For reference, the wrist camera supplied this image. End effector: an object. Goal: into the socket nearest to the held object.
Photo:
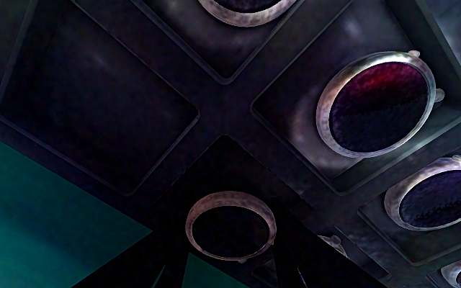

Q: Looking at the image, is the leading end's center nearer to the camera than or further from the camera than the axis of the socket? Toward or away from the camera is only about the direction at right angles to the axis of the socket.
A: Further
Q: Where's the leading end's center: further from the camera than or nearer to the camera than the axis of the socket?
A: Further
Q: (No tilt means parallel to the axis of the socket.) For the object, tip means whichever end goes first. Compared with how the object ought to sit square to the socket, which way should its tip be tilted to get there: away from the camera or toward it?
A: Away from the camera
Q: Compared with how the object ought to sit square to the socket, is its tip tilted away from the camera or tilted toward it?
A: Toward it
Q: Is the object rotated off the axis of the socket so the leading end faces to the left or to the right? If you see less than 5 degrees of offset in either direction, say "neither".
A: neither
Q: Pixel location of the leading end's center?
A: [230, 221]
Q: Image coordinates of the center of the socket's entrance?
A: [231, 211]
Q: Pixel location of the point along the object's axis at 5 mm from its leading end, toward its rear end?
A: [230, 229]
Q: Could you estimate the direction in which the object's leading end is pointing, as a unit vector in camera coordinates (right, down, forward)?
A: [0.03, -0.46, 0.89]
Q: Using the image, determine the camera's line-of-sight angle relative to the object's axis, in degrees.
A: 50
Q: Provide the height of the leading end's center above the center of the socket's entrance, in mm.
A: 1
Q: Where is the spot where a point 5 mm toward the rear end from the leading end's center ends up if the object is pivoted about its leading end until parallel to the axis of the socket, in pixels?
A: [230, 229]
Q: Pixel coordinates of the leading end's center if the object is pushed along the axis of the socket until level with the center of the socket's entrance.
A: [231, 219]
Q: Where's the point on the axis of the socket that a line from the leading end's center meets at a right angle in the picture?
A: [231, 213]
